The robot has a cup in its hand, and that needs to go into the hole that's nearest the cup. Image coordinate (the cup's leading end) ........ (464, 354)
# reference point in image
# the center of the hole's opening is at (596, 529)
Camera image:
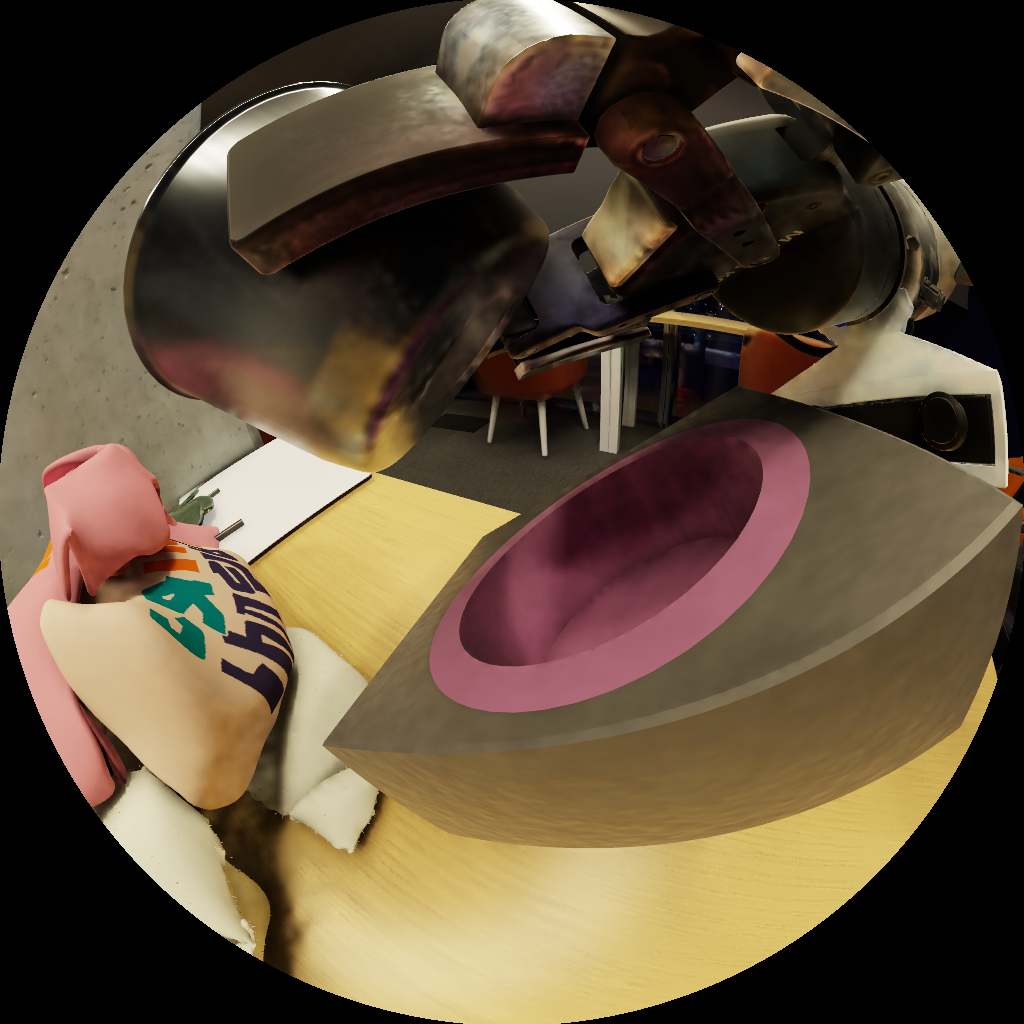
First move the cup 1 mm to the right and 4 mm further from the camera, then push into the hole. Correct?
No. Swing the cup's tail end 18° to the right and 4° further from the camera, pivoting on its leading end. Then make that move, and guide it straight in.
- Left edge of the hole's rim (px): (461, 615)
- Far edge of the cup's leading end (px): (476, 371)
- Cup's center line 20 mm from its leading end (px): (384, 303)
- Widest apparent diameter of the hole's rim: 352 px
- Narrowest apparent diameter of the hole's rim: 144 px
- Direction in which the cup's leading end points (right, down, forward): [0.81, 0.56, 0.18]
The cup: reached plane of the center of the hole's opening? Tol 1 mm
No
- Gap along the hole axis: 44 mm
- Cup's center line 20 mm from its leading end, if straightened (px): (408, 282)
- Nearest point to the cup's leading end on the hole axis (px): (472, 354)
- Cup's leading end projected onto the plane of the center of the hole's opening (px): (595, 538)
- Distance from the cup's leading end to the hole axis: 4 mm
